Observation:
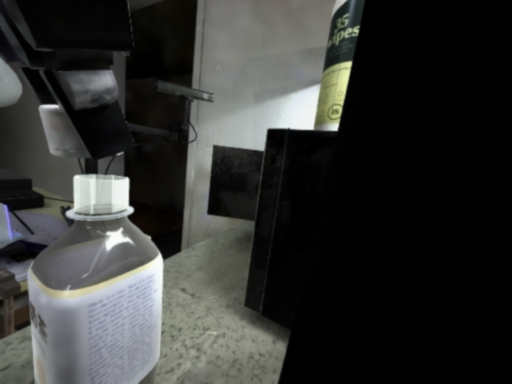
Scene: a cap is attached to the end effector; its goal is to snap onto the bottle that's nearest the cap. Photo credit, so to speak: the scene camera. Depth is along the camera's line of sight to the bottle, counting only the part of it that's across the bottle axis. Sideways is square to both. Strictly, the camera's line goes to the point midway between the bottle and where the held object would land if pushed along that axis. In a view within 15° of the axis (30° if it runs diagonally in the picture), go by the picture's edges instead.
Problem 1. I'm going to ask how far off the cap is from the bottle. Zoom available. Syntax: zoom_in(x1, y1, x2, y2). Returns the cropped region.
zoom_in(0, 50, 170, 220)
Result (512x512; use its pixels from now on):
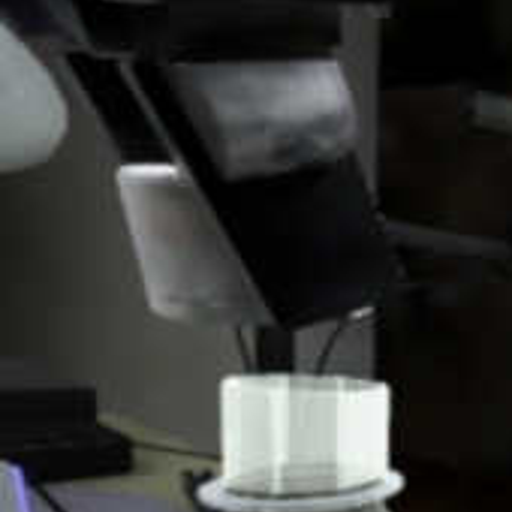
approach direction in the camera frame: [-0.13, 0.98, 0.15]

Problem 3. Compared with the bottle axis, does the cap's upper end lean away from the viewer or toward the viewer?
toward

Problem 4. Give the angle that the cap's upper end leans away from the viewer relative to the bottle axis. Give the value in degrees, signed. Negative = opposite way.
-11.2
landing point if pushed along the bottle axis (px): (273, 380)

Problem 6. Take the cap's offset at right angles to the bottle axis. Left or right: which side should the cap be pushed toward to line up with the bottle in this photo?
right

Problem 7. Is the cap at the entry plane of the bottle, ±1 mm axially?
no
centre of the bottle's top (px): (312, 383)
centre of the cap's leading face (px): (273, 306)
